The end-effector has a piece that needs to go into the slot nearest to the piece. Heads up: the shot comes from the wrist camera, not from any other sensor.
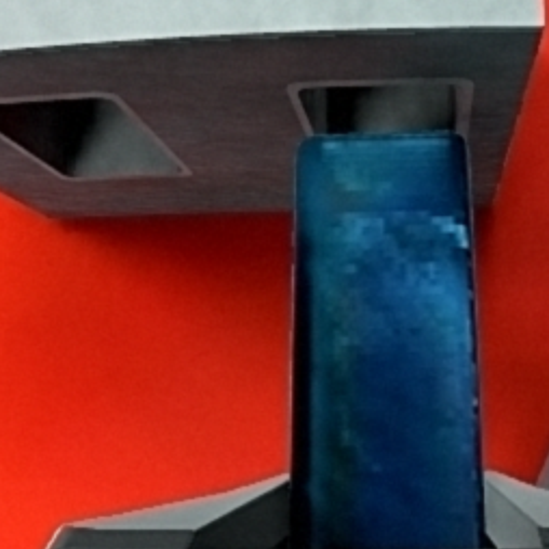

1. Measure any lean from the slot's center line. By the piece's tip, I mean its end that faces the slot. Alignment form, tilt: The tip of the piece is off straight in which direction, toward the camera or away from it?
The tip is off straight by 15° away from the camera.
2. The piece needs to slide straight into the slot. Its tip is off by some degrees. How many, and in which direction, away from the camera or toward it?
15 degrees, away from the camera.
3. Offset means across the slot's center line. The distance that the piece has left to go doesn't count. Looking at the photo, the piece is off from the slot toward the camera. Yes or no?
Yes
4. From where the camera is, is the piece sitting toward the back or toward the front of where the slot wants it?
front
